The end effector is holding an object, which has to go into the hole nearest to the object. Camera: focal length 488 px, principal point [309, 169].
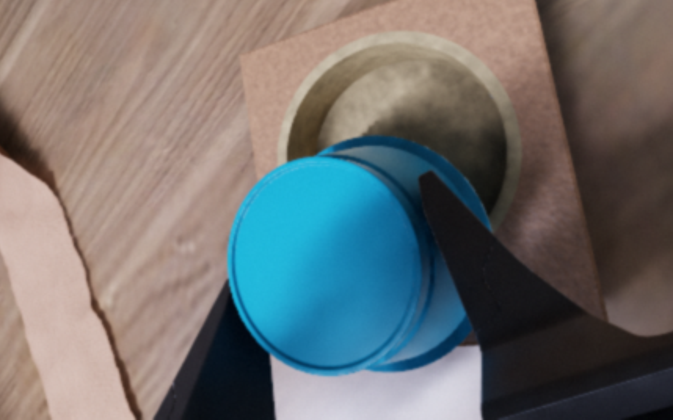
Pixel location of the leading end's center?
[373, 250]
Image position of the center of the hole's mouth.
[385, 155]
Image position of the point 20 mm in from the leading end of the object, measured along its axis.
[349, 255]
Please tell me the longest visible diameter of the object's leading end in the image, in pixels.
236
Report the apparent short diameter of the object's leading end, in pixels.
217
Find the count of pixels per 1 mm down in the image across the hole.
2.9
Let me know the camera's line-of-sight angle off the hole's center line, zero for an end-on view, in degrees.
18
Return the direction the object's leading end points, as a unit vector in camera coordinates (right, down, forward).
[0.47, 0.07, 0.88]
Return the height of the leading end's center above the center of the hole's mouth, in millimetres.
9.3
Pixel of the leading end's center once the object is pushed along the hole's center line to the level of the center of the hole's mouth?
[382, 247]
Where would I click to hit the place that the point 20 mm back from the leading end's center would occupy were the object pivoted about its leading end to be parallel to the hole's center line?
[350, 257]
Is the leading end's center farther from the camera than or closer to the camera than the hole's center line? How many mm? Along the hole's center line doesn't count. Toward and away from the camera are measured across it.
3.1 mm farther
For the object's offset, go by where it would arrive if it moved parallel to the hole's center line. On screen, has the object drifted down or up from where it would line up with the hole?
Down
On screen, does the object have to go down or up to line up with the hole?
Up
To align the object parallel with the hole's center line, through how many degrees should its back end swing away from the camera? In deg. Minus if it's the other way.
-1
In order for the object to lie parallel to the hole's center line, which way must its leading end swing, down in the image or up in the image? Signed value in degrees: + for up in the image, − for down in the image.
1
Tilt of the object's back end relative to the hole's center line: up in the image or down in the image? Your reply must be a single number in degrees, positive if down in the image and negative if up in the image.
-1
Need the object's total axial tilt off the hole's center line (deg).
2
